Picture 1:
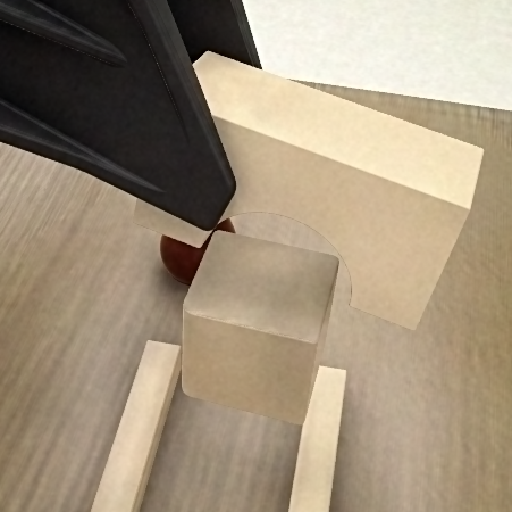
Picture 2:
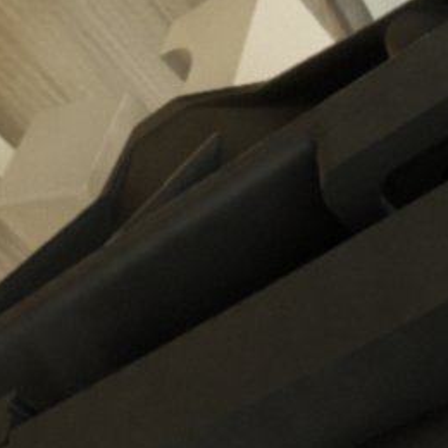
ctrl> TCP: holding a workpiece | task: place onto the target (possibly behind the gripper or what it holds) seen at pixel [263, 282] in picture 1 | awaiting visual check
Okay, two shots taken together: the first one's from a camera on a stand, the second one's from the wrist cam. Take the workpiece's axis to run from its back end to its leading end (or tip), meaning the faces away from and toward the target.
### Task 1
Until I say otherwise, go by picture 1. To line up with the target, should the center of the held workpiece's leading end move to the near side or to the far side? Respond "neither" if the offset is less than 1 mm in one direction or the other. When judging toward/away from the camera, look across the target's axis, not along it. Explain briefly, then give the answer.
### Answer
Picture 1: leading end at [288, 244], target at [263, 282]
Picture 2: leading end at [183, 148], target at [143, 176]
Let g be the gap along the axis, d the offset away from picture 1's camera, and s the offset to the right in picture 1
s ≈ 4.5 mm
In picture 1 it looks 8.6 mm out along the axis: 0.72 g + 0.7 d - 0.01 s = 8.6
In picture 2 it looks 9.4 mm out along the axis: 0.8 g - 0.49 d + 0.35 s = 9.4
Solving: g = 10.6 mm, d = 1.4 mm
So: Near side

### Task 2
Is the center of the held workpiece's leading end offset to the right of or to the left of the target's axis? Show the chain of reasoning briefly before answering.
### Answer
Leading end at [288, 244], target at [263, 282]
Gap along the axis ≈ 10.6 mm
Pushed straight on, it lands at [283, 279]
Its miss has a component of 20.4 px right
Scale that way ≈ 4.5 px/mm
Offset = 20.4 / 4.5 = 4.5 mm
So: Right

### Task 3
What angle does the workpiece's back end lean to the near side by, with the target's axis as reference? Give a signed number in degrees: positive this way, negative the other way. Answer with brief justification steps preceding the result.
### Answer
If it were straight, the workpiece would be seen about 48° from end-on
It's seen about 59° from end-on
Its back end leans 59 - 48 = 11° to the far side, so its leading end points to the near side
So: -11

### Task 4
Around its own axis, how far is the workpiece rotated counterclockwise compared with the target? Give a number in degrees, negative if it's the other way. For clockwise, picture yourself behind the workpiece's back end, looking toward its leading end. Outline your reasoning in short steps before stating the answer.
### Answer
Across its leading end, its midline runs from [156, 194] to [424, 296]
Matched to the target, that would run from [153, 197] to [425, 291]
So it's rolled about 3° clockwise
So: -3
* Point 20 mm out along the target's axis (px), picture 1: [269, 213]
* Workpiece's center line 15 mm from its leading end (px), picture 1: [307, 183]
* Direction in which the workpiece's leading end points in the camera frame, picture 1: [-0.22, 0.77, 0.60]
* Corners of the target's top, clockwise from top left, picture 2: [132, 83], [194, 166], [156, 270], [82, 189]
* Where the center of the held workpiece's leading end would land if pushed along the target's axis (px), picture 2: [144, 155]
